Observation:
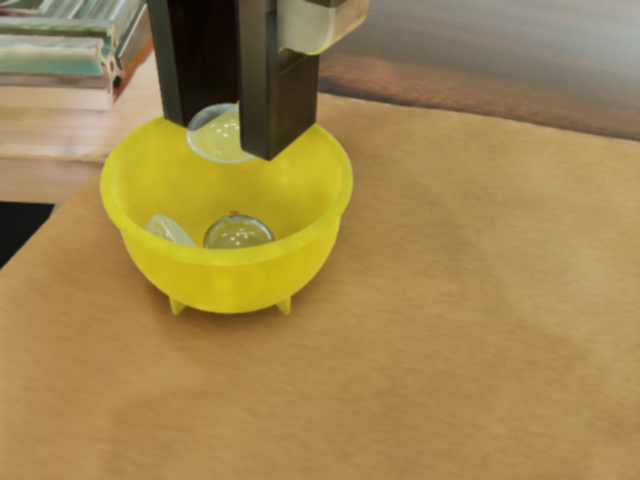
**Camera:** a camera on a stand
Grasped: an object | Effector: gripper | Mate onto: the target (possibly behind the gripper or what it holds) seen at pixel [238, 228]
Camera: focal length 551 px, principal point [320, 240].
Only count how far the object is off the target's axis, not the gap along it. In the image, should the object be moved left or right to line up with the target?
Right
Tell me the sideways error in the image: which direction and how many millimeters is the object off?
Left, 1 mm
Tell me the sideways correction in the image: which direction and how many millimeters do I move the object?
Right, 1 mm
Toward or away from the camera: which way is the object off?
Away from the camera
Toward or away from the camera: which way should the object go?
Toward the camera
